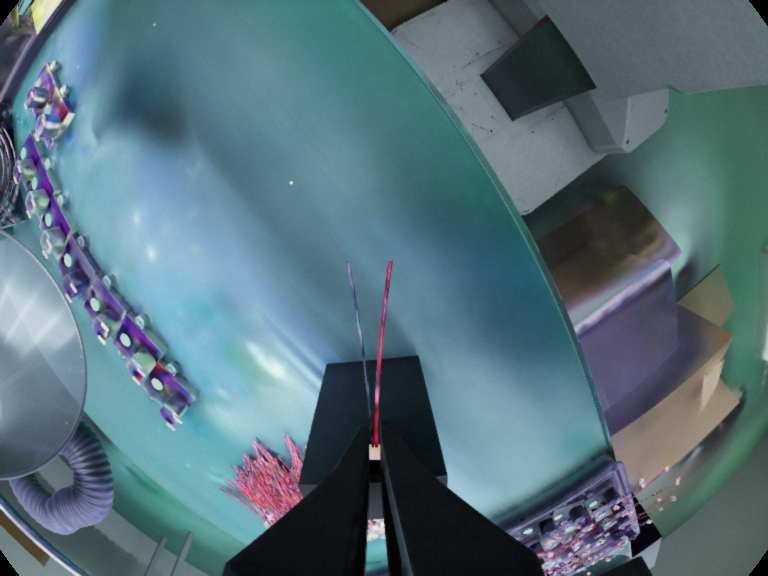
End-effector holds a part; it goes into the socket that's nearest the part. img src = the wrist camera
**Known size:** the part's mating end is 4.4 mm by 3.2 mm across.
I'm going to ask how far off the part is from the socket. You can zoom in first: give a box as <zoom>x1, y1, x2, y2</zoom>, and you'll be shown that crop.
<zoom>300, 380, 410, 490</zoom>
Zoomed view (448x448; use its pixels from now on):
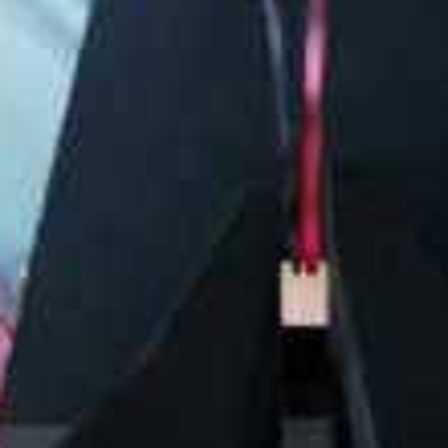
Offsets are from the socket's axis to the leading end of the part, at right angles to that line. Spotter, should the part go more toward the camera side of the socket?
Yes
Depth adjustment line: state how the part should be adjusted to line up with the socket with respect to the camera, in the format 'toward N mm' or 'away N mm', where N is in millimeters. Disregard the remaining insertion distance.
toward 1.7 mm
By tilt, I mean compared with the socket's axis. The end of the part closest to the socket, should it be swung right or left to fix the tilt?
It should be swung right.
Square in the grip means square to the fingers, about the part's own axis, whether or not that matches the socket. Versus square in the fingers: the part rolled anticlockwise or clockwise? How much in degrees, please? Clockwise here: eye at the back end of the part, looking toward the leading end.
Hard to tell from this view: somewhere between 10° clockwise and 18° anticlockwise. I'd look again from closer, or from another side.
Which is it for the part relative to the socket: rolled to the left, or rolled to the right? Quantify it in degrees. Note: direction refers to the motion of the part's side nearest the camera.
Can't tell exactly from this view: probably between 6° left and 21° right. A closer look or another angle would help.
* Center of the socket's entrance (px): (308, 355)
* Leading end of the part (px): (305, 315)
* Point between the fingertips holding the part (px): (303, 226)
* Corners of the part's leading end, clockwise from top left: (282, 303), (330, 303), (330, 327), (281, 327)
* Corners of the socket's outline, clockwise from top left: (263, 330), (353, 324), (355, 380), (262, 387)
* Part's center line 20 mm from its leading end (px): (302, 152)
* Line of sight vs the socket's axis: 41°
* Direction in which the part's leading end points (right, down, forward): [0.00, 0.96, 0.28]
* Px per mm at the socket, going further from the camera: 7.9
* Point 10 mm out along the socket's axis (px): (295, 284)
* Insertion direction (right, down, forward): [0.10, 0.95, 0.31]
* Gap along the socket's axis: 3.9 mm
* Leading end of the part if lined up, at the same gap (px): (303, 329)
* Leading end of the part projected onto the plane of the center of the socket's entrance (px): (310, 341)
